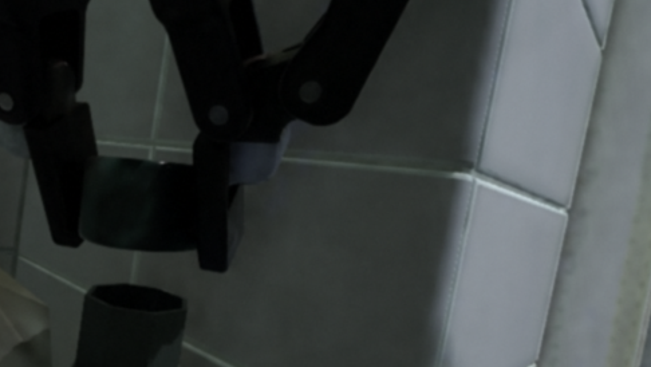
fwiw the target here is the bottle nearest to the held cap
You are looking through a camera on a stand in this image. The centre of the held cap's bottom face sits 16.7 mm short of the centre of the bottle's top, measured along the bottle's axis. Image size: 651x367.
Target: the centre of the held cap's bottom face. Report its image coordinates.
(142, 242)

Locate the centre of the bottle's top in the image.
(137, 296)

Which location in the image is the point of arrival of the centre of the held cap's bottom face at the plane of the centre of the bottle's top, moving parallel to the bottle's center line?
(134, 299)

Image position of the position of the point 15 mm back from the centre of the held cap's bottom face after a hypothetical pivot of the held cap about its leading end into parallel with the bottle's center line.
(150, 190)

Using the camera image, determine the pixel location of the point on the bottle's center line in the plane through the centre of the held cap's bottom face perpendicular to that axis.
(145, 241)

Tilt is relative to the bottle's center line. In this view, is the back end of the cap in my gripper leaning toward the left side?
Yes

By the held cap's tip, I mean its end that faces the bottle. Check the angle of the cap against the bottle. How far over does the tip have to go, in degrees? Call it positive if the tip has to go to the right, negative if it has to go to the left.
-3°

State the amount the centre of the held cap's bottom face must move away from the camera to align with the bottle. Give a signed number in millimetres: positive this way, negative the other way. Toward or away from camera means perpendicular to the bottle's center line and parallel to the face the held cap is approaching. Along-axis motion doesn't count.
4.0

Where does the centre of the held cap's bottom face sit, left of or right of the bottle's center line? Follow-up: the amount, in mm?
0.9 mm left

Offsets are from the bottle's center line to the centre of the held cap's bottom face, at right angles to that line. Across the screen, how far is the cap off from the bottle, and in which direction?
0.9 mm to the left
